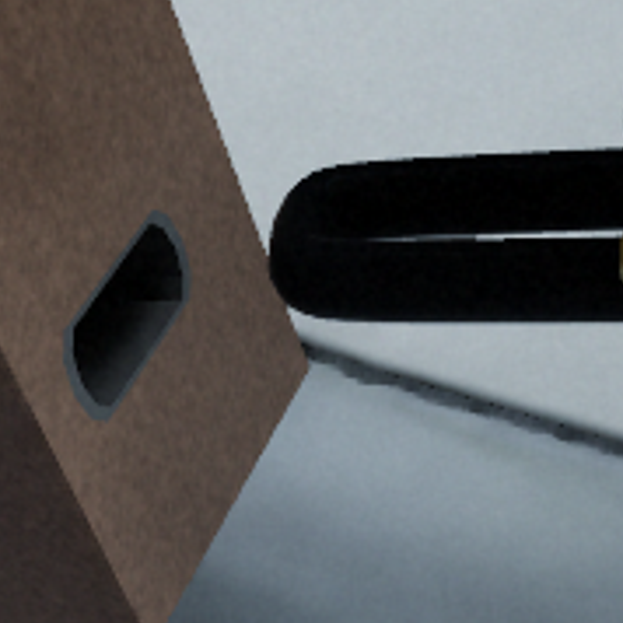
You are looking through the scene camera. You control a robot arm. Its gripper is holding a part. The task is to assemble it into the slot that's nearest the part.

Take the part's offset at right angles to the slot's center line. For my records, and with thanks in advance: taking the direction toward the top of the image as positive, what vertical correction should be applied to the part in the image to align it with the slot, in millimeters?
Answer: -6.9 mm
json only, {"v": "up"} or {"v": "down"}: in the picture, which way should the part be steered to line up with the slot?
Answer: {"v": "down"}
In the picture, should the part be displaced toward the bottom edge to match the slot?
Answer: Yes
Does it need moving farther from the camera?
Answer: Yes.
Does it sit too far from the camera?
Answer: No.
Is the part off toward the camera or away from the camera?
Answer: toward the camera
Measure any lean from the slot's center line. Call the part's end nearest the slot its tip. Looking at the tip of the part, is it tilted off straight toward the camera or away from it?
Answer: Toward
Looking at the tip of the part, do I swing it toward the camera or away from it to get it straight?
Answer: Away
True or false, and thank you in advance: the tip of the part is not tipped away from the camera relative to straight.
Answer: True
